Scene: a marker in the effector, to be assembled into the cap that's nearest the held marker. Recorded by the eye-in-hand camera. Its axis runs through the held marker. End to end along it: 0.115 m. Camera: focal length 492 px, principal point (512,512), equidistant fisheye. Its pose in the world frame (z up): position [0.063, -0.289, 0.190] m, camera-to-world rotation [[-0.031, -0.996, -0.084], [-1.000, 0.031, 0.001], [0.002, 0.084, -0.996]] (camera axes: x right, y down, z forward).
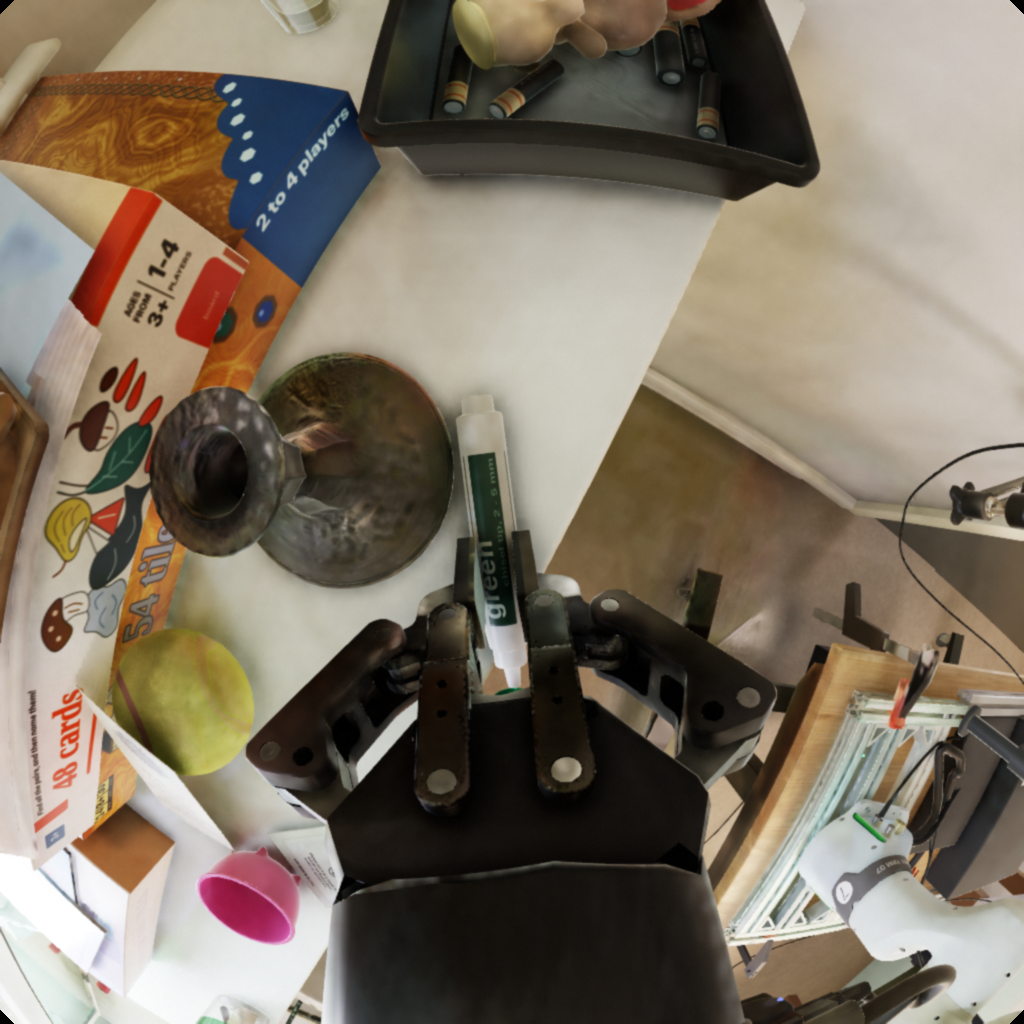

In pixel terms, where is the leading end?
(515,689)
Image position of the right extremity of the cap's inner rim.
(527,693)
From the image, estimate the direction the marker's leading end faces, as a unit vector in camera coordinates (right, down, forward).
[0.12, 0.99, 0.11]
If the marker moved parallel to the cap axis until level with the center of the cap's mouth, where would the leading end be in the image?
(515,692)
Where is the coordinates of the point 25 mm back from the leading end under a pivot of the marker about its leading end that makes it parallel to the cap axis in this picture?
(507,632)
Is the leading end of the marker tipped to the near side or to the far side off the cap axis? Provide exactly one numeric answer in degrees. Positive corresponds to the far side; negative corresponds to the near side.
2
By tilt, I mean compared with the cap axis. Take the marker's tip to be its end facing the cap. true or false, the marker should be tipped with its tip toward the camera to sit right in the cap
true
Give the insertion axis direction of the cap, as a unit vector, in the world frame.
[-1.00, -0.09, 0.00]
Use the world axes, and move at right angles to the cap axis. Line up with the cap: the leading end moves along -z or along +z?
+z
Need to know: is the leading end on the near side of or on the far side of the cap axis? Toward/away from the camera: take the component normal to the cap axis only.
Far side
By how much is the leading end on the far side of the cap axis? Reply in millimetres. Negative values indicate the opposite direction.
2.4
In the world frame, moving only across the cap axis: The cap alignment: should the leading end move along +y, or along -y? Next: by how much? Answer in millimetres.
+y, 1.7 mm
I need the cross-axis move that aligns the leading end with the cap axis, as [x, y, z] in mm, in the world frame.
[-0.2, 1.7, 2.5]
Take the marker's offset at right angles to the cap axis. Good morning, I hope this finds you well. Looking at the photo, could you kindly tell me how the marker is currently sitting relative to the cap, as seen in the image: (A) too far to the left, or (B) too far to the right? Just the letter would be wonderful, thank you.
B
